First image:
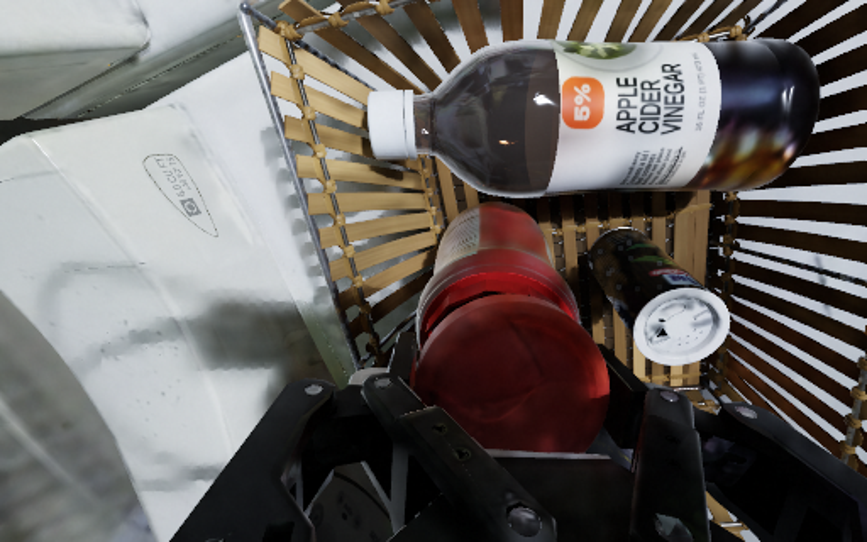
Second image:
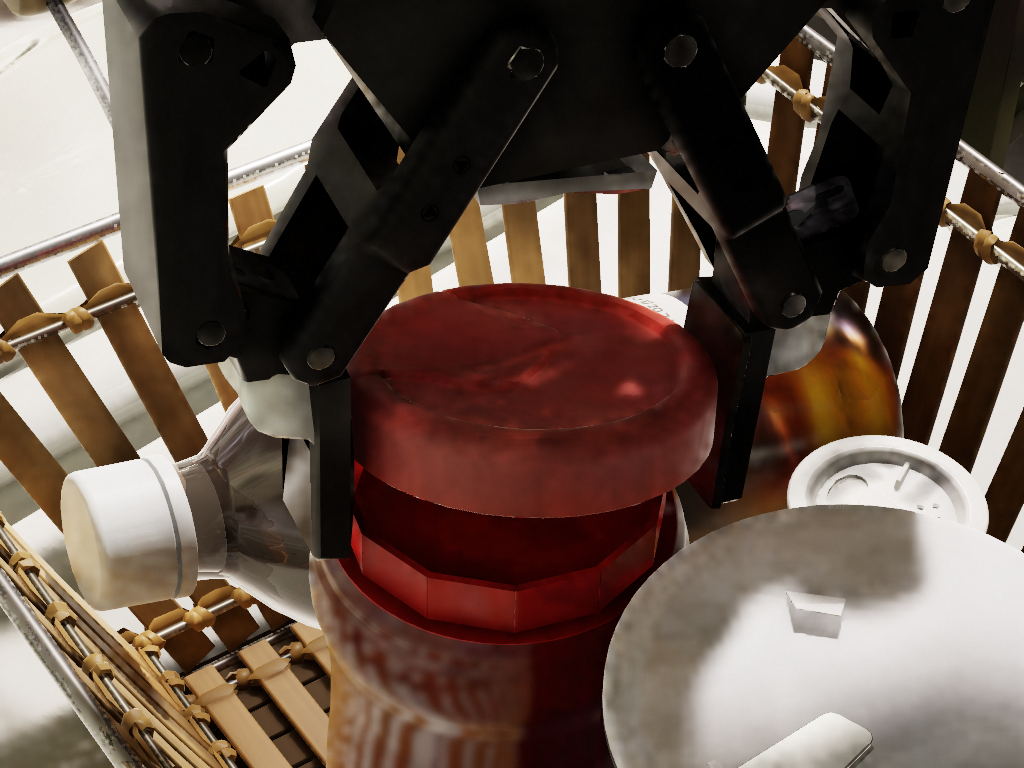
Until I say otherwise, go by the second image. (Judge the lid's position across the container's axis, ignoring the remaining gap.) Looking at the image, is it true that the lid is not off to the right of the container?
No

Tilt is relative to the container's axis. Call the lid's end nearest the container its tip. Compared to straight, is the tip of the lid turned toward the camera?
Yes
